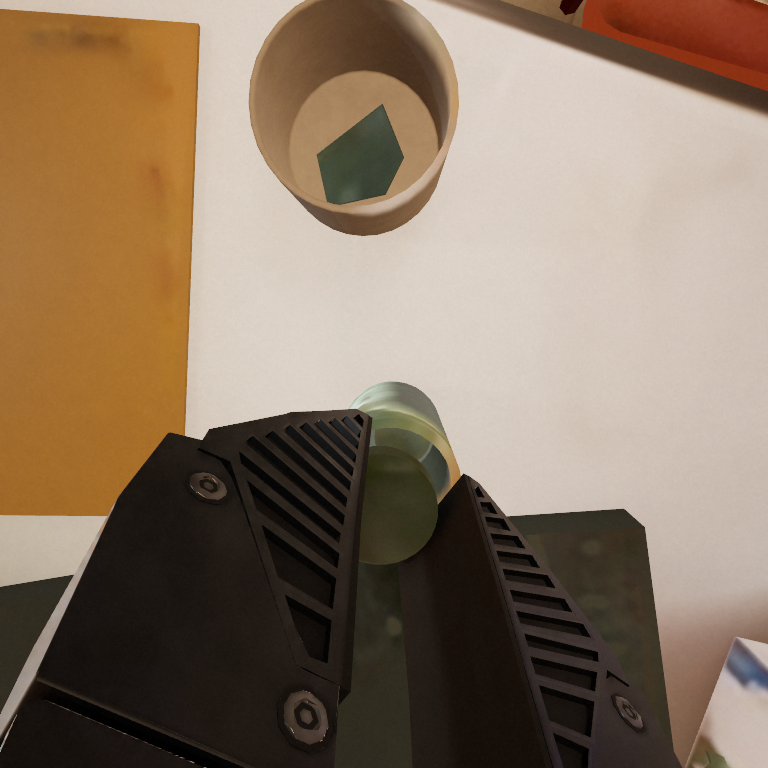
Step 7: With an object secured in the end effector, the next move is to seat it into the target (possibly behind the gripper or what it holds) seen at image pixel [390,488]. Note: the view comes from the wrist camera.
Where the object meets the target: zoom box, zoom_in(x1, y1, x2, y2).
zoom_in(270, 370, 520, 620)
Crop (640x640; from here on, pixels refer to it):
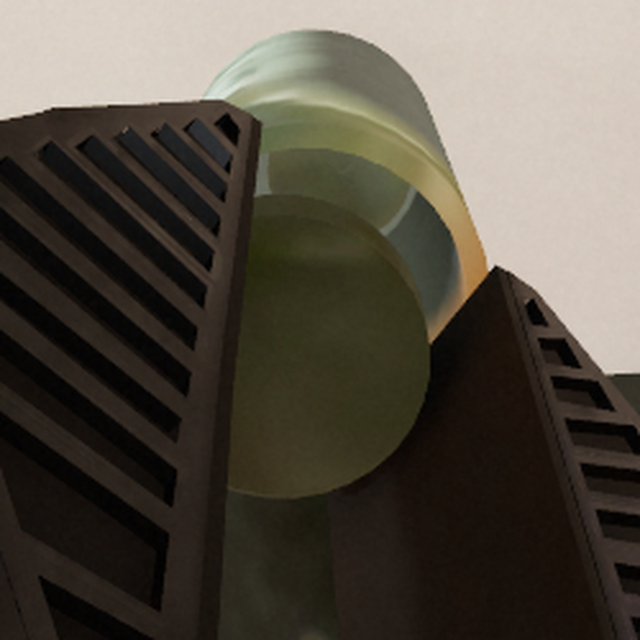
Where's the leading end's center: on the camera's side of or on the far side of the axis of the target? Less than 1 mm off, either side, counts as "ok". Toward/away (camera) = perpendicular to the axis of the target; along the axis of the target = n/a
camera's side
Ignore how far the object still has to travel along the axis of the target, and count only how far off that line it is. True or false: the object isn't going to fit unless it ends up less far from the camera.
False
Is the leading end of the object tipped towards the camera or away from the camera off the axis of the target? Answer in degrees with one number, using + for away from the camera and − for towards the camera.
-2
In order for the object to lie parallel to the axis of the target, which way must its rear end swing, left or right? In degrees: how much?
0°
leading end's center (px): (282, 329)
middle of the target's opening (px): (308, 302)
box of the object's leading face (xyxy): [140, 192, 425, 461]
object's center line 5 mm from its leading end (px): (279, 353)
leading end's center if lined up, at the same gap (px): (305, 365)
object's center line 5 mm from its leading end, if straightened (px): (280, 351)
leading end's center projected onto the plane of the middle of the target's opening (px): (287, 270)
